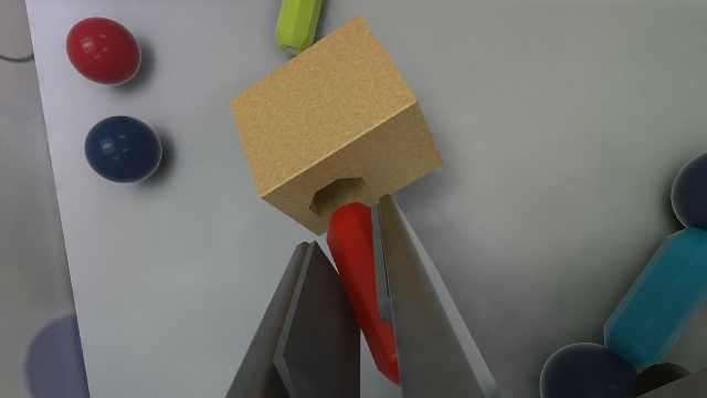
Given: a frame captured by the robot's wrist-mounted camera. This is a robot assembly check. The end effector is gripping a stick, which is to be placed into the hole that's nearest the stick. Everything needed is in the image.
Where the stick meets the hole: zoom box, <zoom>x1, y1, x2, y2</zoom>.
<zoom>260, 150, 410, 300</zoom>
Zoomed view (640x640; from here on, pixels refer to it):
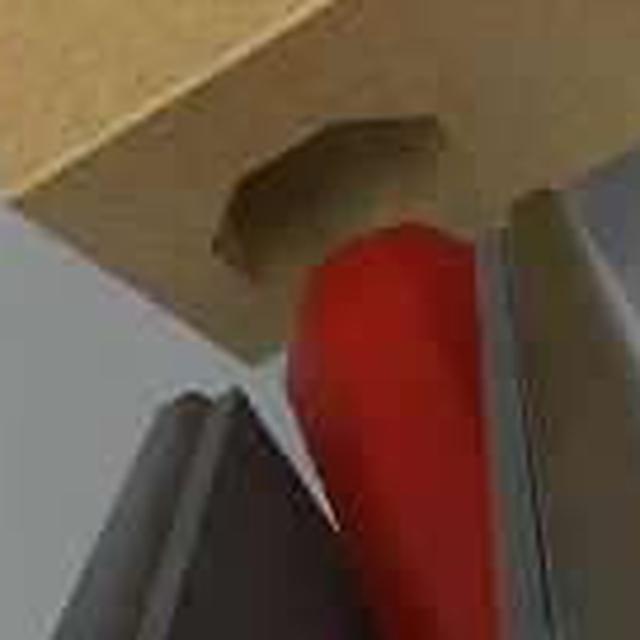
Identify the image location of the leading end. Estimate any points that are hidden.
(373, 266)
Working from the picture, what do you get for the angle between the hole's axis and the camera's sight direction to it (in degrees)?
58.1 degrees
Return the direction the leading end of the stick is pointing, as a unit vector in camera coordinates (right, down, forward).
[-0.37, -0.80, 0.46]
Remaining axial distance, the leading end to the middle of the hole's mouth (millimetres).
3 mm
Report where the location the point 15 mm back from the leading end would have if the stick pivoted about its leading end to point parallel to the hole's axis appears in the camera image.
(451, 446)
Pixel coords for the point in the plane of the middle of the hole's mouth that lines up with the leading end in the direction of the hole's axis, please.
(357, 229)
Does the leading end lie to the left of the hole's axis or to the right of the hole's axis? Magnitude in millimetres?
0 mm
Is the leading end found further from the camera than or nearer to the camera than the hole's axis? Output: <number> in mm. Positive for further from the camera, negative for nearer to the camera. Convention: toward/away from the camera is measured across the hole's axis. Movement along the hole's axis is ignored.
4
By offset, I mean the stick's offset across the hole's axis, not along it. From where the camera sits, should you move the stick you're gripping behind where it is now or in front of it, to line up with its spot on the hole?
In front
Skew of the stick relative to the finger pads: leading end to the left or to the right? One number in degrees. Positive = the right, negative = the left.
0.1
